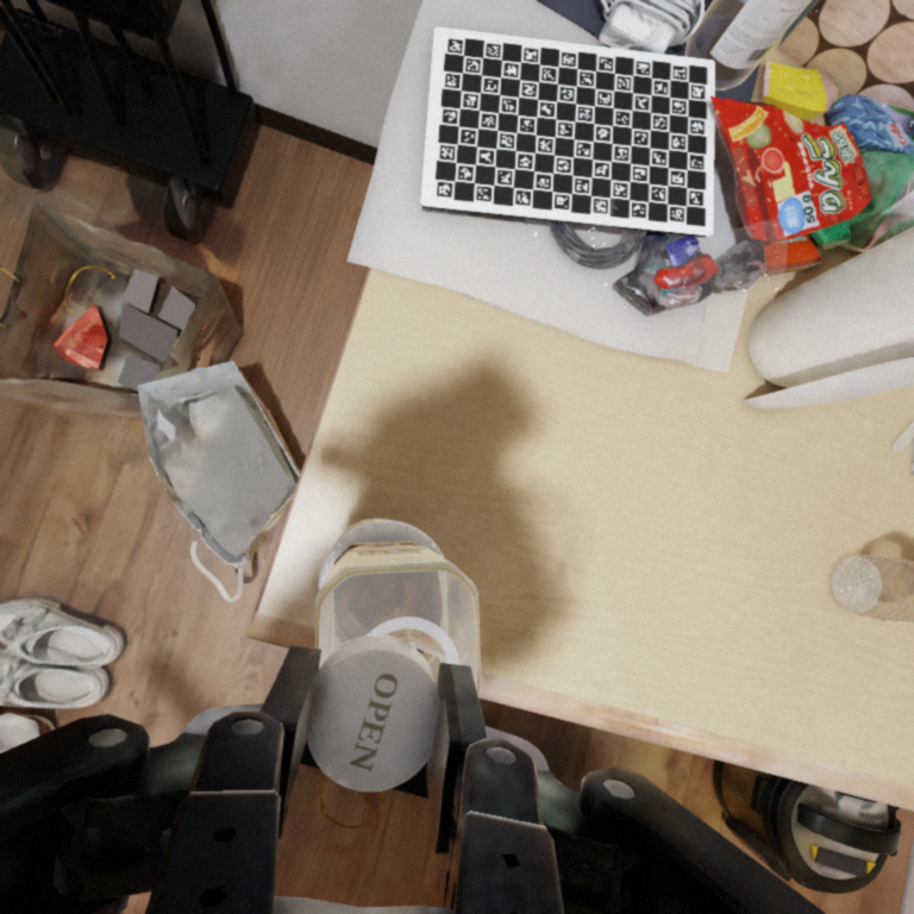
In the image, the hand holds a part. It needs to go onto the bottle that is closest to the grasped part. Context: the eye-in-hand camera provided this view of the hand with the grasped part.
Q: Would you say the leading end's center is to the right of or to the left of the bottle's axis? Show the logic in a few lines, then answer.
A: Leading end at [374, 698], bottle at [411, 690]
Gap along the axis ≈ 11.5 mm
Pushed straight on, it lands at [373, 685]
Its miss has a component of 36.1 px left
Scale that way ≈ 3.78 px/mm
Offset = 36.1 / 3.78 = 9.6 mm
Final answer: left

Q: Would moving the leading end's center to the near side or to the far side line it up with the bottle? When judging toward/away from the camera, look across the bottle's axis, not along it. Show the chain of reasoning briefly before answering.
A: Leading end at [374, 698], bottle at [411, 690]
Gap along the axis ≈ 11.5 mm
Pushed straight on, it lands at [373, 685]
Its miss has a component of 13.1 px to the near side
Scale that way ≈ 3.8 px/mm
Offset = 13.1 / 3.8 = 3.4 mm
Final answer: far side

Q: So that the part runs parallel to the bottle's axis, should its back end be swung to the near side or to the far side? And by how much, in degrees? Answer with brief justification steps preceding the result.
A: Leading end at [374, 698]
20 mm back along its center line: [374, 720]
If it were straight, that would be at [375, 726]
The difference has a component of 6.0 px to the near side
At about 4.74 px/mm, that's 6.0 / 4.74 = 1.3 mm
Its back end leans asin(1.3 / 20) = 4° that way, so its leading end points to the far side
Final answer: 4 degrees to the far side

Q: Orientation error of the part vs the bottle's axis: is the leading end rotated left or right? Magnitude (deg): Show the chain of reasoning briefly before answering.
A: Leading end at [374, 698]
20 mm back along its center line: [374, 720]
If it were straight, that would be at [375, 726]
The difference has a component of 0.9 px left
At about 4.73 px/mm, that's 0.9 / 4.73 = 0.2 mm
Its back end leans asin(0.2 / 20) = 1° that way, so its leading end points right
Final answer: 1 degree right

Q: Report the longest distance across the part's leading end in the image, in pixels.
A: 133

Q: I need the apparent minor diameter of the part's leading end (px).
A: 123

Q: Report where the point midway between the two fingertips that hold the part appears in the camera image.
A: [376, 694]

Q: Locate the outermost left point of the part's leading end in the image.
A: [310, 712]

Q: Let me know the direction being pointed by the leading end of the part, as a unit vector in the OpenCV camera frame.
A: [-0.13, 0.15, 0.98]

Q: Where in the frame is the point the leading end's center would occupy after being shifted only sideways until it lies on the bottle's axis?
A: [414, 703]

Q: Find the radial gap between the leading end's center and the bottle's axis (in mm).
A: 10.2
